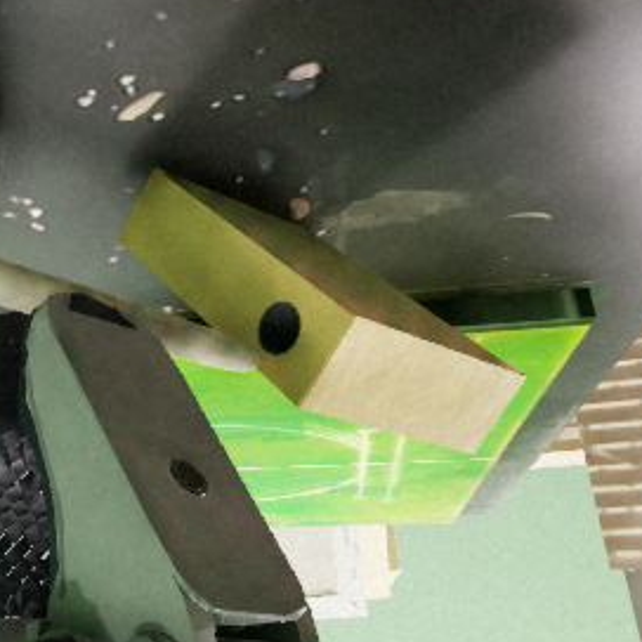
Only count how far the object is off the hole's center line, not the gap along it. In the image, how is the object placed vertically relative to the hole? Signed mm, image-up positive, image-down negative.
-6 mm
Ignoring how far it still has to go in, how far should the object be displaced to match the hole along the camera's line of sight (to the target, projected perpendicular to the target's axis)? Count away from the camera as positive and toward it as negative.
-2 mm
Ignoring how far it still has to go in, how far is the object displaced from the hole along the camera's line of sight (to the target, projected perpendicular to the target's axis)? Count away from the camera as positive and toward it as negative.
+2 mm
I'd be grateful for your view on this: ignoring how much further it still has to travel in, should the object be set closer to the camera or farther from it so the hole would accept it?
closer
